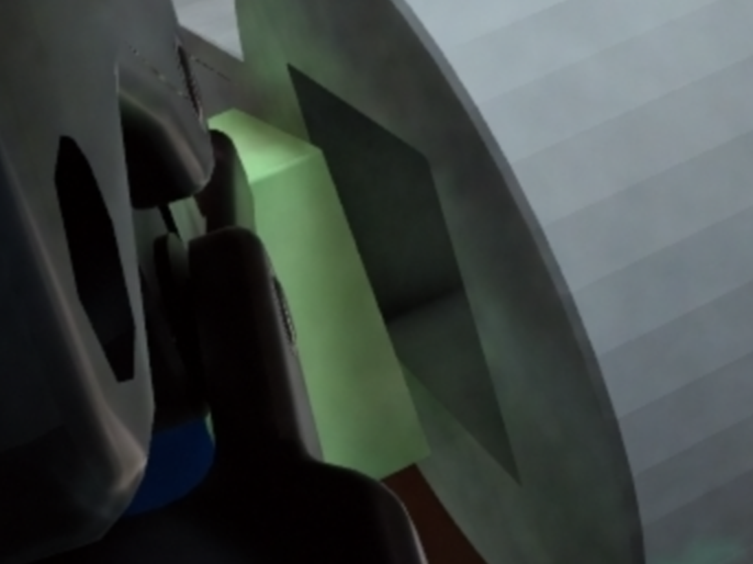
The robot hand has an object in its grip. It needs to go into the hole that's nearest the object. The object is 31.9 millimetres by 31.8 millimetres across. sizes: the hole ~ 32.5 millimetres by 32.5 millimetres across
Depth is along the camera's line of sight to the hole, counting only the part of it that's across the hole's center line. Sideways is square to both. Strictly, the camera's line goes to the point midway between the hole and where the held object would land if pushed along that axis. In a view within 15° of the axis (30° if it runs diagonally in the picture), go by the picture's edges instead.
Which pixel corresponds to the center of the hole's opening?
[393, 255]

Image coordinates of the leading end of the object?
[323, 264]

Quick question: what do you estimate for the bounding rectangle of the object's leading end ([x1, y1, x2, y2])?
[234, 107, 433, 456]

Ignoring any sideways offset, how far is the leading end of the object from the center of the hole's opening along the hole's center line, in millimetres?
3 mm

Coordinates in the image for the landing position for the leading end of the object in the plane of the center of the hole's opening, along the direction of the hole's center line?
[349, 252]

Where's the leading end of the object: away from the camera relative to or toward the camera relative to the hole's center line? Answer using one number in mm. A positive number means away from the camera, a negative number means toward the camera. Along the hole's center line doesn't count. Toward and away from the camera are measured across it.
16

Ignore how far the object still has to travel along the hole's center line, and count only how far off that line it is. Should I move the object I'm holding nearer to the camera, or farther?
I should move it nearer.

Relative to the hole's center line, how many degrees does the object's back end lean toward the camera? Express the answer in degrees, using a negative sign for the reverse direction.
0

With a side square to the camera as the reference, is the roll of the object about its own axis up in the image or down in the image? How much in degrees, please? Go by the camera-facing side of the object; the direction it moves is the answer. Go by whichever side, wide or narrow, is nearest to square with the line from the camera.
down, 20°

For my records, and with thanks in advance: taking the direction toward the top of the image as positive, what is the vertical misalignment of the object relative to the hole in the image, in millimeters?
+2 mm

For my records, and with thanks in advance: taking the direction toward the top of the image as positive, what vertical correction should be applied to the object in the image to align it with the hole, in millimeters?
-2 mm

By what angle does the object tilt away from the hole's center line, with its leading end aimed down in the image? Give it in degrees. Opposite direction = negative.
0

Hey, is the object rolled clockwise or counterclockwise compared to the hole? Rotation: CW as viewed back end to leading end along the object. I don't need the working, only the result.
counterclockwise

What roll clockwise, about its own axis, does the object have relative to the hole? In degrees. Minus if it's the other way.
-10
